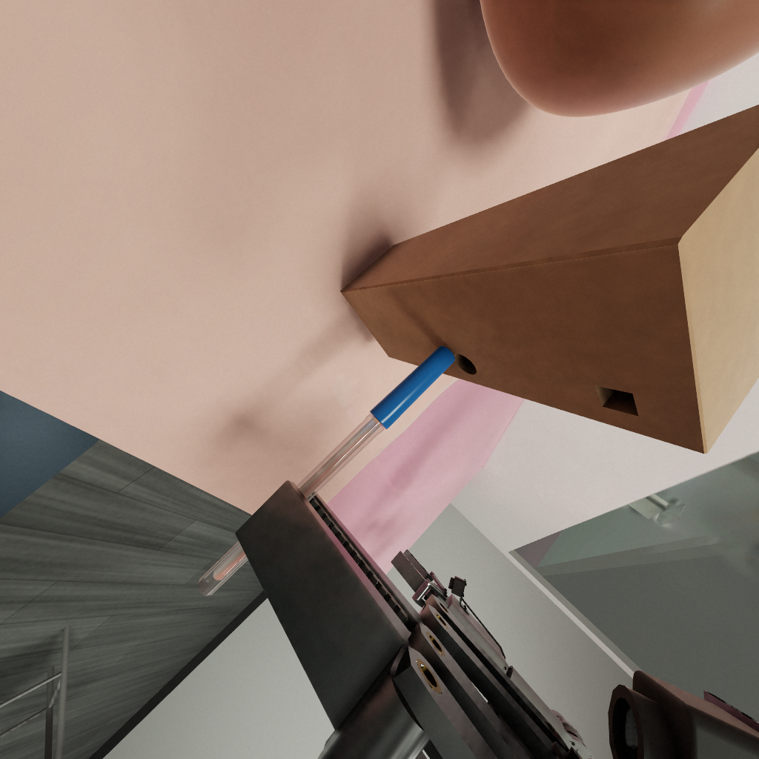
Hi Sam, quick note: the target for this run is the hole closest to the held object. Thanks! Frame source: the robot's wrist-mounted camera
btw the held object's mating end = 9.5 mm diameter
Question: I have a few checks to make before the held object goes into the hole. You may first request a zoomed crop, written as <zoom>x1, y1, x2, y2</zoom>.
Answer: <zoom>400, 300, 520, 420</zoom>
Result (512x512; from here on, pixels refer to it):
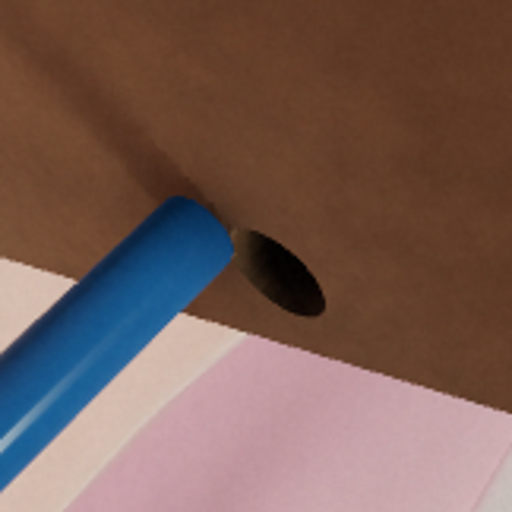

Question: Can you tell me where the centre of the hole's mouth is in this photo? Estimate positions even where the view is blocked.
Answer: (275, 273)

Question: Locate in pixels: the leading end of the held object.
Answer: (203, 225)

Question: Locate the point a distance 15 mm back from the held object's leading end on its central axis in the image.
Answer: (97, 327)

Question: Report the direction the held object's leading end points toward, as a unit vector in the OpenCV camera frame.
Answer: [0.72, -0.67, 0.18]

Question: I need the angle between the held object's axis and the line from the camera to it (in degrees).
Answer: 67 deg

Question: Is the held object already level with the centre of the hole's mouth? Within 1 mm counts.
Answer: Yes

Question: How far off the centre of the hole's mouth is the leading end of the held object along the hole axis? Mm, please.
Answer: 0.2 mm

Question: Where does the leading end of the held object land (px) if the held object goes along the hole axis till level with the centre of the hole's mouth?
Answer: (204, 223)

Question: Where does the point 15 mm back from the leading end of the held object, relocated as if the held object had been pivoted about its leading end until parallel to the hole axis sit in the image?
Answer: (100, 329)

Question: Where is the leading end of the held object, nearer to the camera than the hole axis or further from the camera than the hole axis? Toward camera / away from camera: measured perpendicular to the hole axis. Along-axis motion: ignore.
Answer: Further

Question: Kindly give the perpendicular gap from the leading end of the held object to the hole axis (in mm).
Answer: 8.6 mm
